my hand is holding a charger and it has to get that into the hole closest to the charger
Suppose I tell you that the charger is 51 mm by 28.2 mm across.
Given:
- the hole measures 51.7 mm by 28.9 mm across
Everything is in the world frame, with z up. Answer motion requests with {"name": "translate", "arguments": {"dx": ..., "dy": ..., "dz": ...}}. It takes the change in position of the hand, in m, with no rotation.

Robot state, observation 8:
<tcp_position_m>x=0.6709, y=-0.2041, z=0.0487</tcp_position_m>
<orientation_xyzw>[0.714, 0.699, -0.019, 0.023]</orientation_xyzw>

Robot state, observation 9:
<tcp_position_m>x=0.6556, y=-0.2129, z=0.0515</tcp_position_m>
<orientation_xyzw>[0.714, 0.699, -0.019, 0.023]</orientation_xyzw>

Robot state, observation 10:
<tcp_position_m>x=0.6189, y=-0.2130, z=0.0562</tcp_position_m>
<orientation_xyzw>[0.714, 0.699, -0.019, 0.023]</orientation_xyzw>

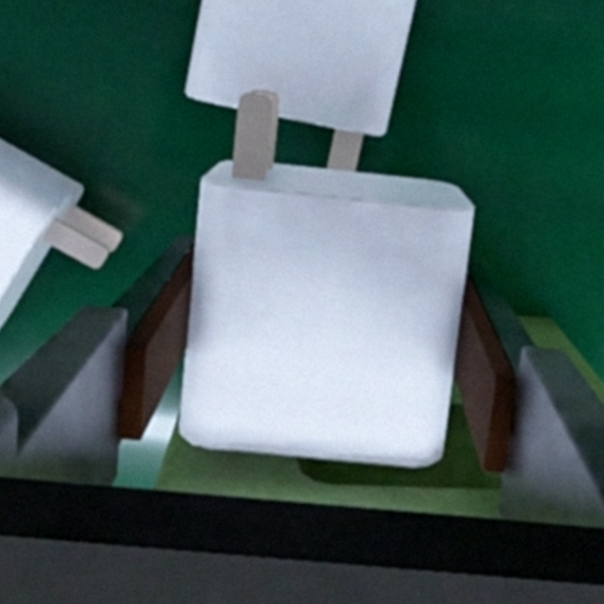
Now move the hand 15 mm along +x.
{"name": "translate", "arguments": {"dx": 0.0150, "dy": 0.0000, "dz": 0.0000}}
